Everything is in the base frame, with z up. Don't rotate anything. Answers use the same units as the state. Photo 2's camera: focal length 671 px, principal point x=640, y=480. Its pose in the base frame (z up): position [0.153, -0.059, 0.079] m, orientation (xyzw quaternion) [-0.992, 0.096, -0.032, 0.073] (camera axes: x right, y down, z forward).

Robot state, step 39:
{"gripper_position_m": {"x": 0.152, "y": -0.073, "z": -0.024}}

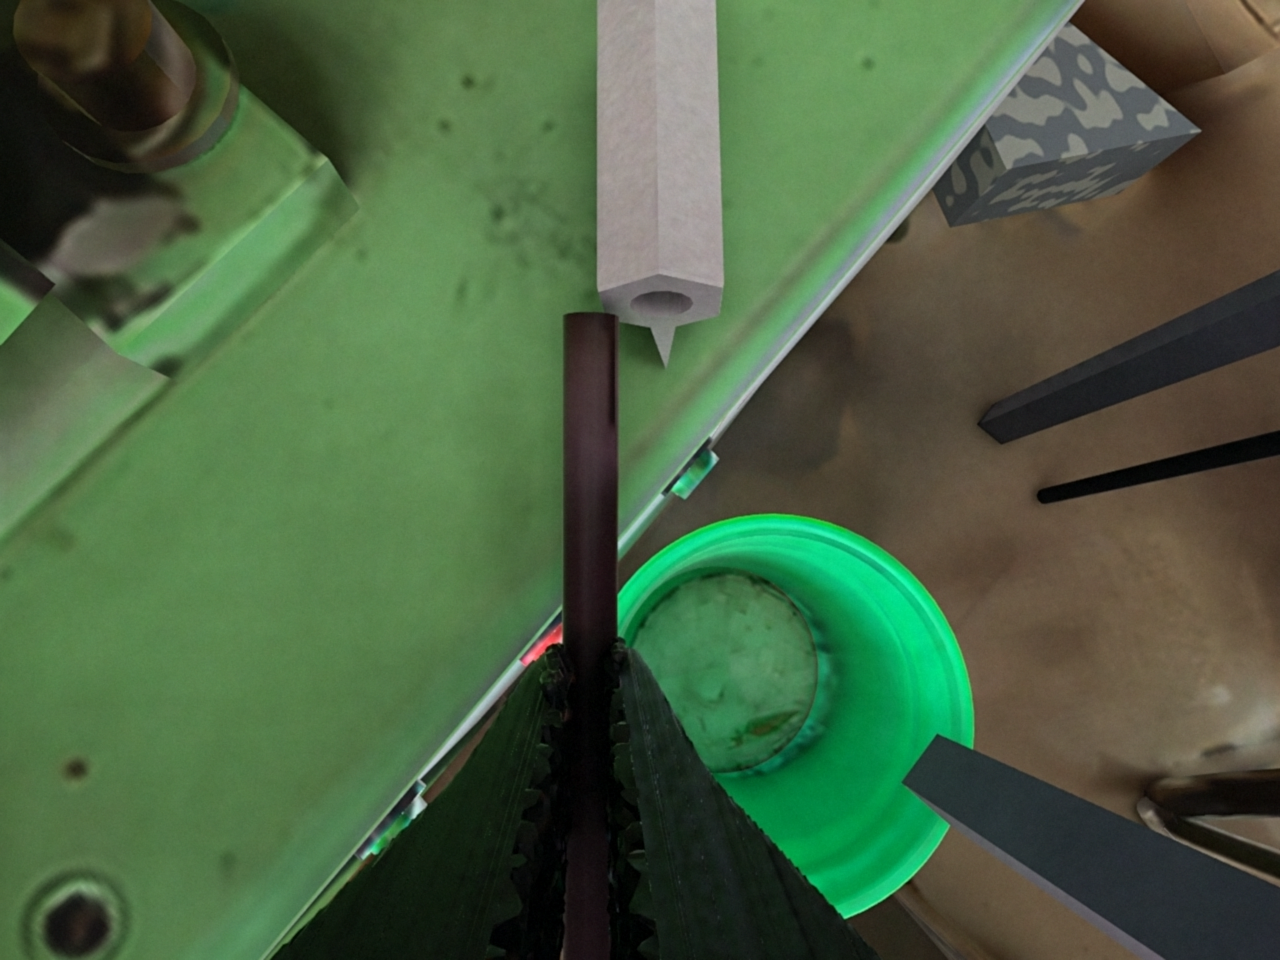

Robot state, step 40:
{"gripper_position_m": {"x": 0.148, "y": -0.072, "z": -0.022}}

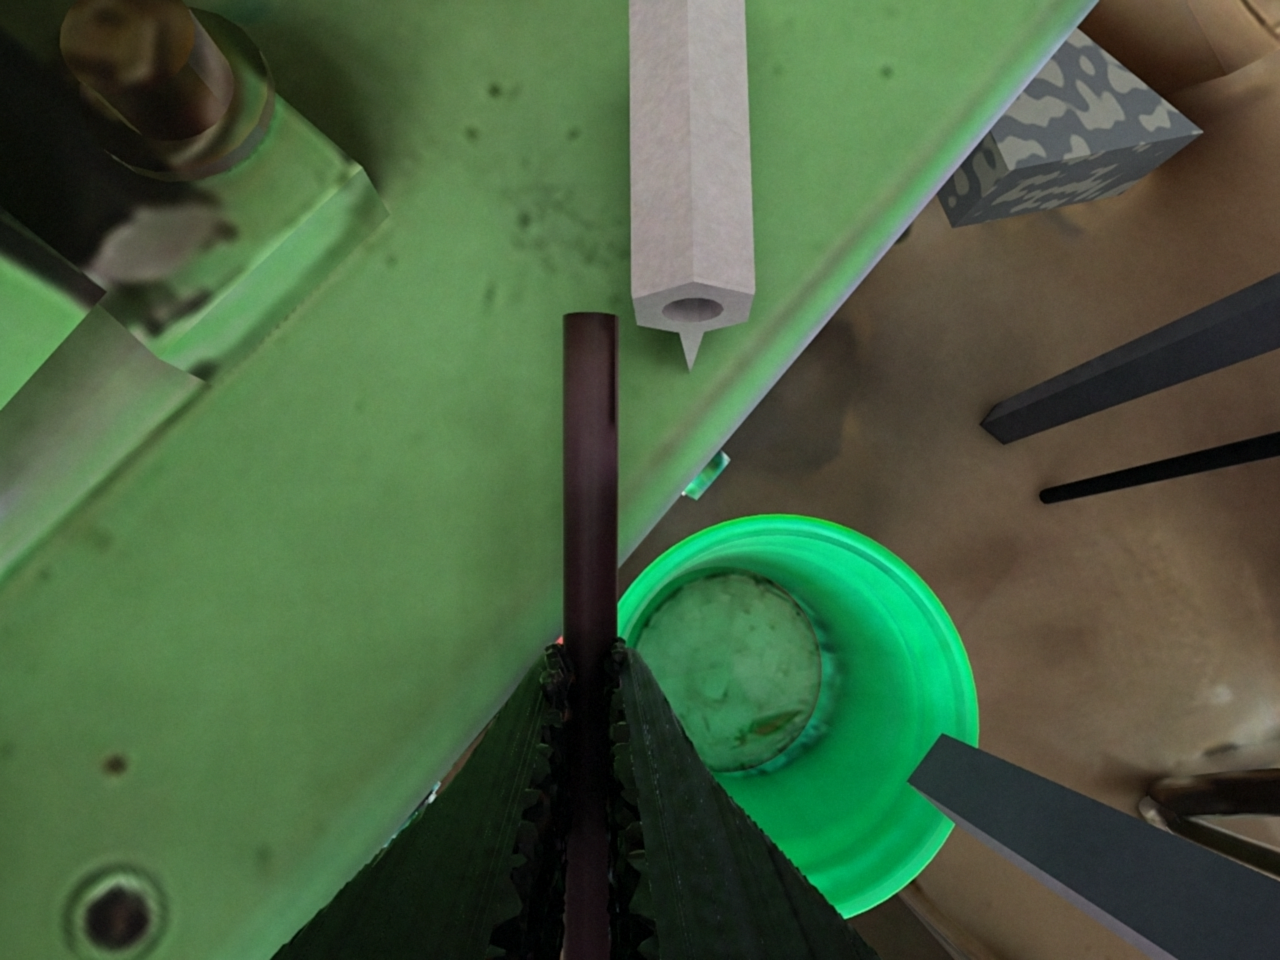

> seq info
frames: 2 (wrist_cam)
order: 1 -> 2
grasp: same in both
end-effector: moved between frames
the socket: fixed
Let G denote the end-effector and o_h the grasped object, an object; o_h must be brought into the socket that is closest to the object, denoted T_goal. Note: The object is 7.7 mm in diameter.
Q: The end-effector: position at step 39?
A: {"x": 0.152, "y": -0.073, "z": -0.024}
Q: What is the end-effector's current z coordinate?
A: -0.022 m
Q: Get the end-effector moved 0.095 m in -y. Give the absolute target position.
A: {"x": 0.148, "y": -0.167, "z": -0.022}
